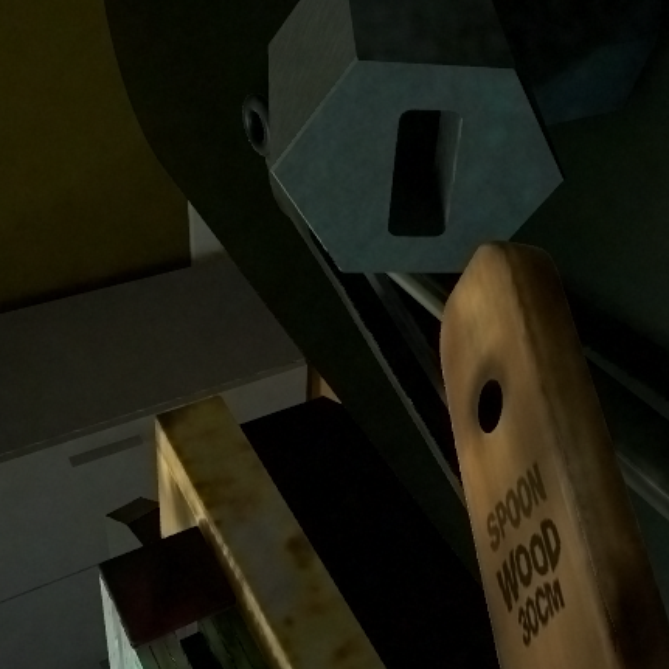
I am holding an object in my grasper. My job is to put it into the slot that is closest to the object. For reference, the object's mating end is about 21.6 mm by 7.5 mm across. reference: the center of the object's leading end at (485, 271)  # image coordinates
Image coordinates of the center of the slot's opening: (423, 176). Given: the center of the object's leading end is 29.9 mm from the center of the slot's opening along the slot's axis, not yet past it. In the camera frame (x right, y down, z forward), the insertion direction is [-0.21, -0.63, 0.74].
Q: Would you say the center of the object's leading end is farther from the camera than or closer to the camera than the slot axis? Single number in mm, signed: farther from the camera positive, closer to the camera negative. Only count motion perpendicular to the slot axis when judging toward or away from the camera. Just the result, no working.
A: -5
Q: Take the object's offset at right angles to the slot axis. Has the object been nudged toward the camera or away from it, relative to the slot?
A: Toward it
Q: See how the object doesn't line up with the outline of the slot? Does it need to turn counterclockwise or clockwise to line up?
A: counterclockwise
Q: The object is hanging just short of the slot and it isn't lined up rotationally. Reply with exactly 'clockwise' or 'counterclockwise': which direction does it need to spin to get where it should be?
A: counterclockwise
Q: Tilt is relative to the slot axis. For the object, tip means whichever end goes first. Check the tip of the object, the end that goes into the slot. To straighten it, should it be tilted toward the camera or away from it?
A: Away from it
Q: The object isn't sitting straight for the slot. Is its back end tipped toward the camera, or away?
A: Away
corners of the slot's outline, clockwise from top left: (399, 108), (464, 111), (445, 237), (386, 236)
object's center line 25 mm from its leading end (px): (526, 432)
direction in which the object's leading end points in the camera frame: [-0.23, -0.72, 0.65]
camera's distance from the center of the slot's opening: 16.2 cm
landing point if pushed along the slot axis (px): (453, 142)
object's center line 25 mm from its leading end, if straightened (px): (522, 416)
